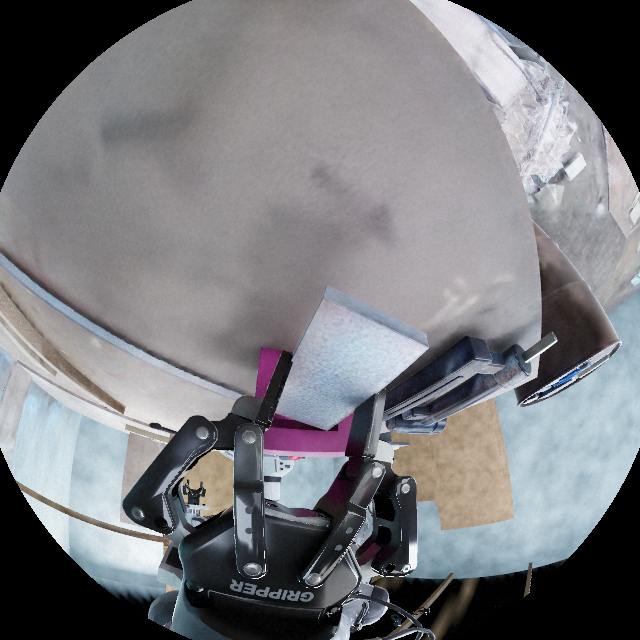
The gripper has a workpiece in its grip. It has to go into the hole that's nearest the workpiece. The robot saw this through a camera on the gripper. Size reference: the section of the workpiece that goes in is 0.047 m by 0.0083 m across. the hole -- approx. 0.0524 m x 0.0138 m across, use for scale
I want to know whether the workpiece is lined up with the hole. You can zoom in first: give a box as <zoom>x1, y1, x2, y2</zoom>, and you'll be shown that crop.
<zoom>200, 230, 420, 450</zoom>
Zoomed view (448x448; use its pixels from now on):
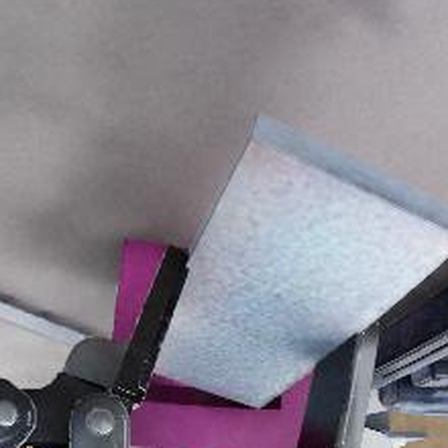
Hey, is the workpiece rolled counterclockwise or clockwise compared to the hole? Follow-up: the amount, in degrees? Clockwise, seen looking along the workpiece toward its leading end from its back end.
clockwise, 14°
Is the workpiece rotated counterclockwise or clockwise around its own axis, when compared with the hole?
clockwise
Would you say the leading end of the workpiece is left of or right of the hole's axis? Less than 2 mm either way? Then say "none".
left
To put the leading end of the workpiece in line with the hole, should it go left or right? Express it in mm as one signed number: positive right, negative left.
+6
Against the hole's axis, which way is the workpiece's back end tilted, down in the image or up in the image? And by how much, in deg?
up, 6°
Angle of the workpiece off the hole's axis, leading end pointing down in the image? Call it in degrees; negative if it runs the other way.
+6
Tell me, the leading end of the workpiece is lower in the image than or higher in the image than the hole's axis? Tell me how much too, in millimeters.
higher, 2 mm
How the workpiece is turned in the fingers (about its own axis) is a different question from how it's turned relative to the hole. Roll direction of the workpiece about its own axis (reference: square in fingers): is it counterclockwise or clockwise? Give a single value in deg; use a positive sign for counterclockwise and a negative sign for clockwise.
0
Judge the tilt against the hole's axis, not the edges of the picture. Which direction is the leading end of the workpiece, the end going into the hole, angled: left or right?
left
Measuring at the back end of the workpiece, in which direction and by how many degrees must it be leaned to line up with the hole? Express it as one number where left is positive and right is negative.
+5°
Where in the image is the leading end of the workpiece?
(201, 379)
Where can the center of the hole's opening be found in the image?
(213, 389)
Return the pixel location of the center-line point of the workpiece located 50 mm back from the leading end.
(255, 319)
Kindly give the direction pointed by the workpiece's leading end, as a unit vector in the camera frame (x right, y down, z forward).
[-0.36, 0.64, 0.67]
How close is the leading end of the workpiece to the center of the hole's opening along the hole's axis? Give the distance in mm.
7 mm
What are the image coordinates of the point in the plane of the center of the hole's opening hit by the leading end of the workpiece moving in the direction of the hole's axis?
(197, 383)
